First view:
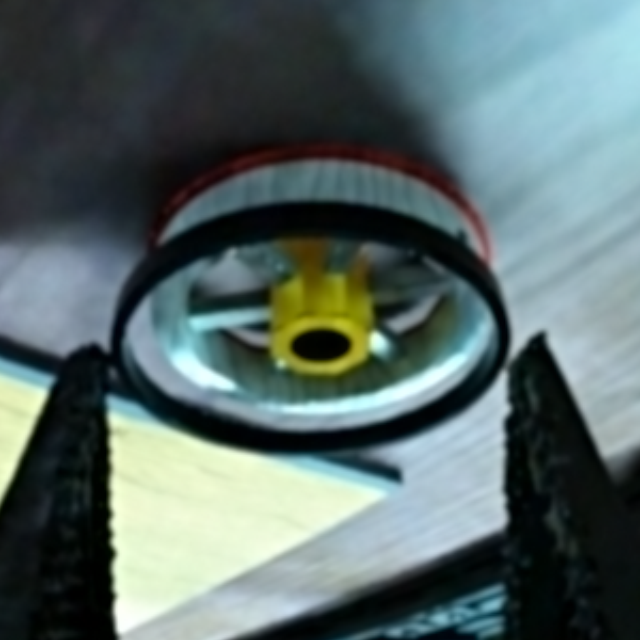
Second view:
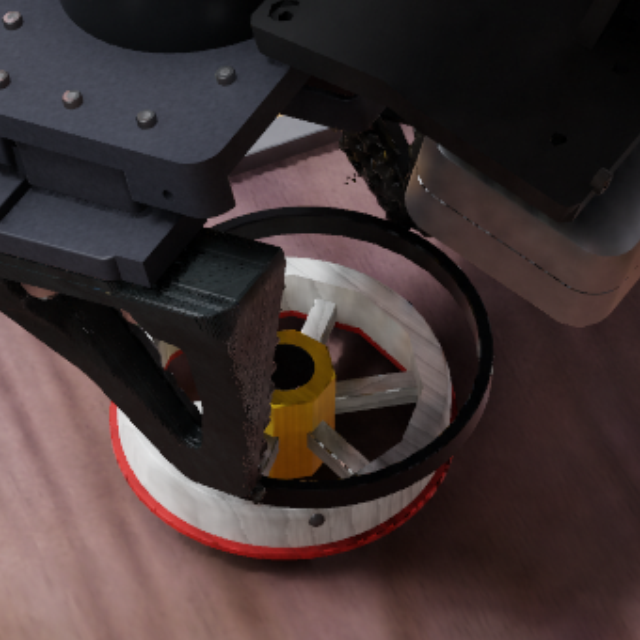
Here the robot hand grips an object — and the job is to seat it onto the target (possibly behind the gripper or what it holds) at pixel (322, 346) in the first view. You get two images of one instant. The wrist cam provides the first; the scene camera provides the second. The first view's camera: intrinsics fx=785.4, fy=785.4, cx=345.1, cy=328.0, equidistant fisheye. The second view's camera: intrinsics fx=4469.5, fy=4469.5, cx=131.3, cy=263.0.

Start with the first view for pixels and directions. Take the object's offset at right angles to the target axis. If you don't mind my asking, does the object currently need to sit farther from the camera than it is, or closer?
farther
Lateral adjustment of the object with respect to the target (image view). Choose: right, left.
Right
